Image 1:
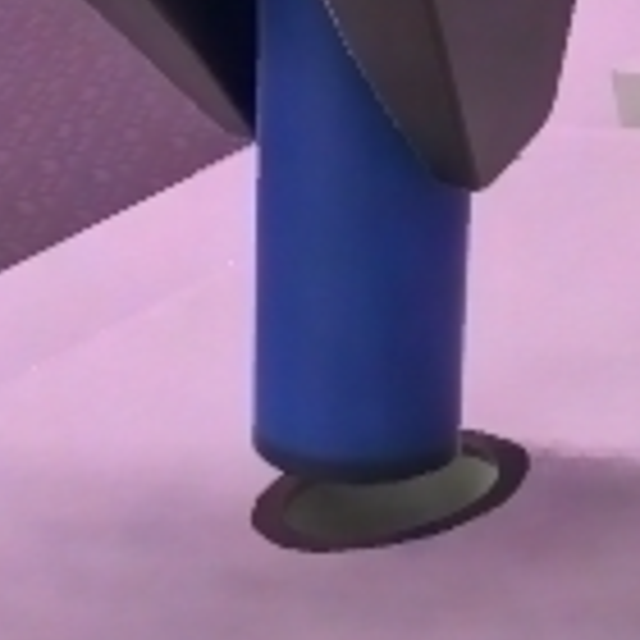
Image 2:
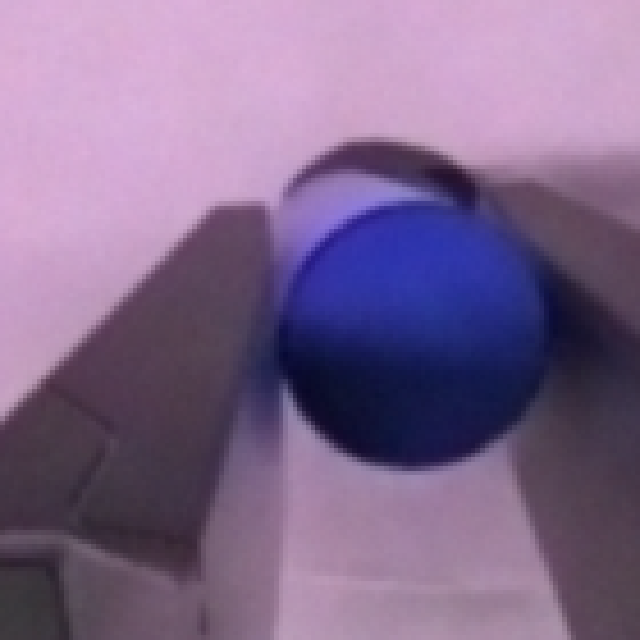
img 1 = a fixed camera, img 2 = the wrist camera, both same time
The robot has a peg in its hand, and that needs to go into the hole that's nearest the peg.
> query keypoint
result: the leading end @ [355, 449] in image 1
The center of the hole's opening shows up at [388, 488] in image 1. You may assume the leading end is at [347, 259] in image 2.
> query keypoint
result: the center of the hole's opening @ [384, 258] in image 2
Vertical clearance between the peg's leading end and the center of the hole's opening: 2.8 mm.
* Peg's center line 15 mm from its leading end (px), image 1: [360, 265]
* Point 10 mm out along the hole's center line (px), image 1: [362, 369]
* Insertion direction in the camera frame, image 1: [0.23, 0.91, 0.35]
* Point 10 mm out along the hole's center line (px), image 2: [376, 286]
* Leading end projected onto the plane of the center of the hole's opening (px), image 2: [350, 252]
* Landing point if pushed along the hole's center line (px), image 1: [362, 481]

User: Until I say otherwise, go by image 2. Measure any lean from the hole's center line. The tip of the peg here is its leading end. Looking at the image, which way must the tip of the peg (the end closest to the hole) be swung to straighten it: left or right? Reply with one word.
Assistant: right

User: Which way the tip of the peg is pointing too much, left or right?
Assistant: It points too much to the left.

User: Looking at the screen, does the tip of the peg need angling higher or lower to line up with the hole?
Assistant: Higher

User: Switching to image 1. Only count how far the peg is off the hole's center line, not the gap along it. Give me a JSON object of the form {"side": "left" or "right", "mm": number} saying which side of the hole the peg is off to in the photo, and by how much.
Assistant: {"side": "left", "mm": 1.9}

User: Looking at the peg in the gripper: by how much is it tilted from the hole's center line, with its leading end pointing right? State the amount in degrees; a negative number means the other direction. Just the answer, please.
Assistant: -13
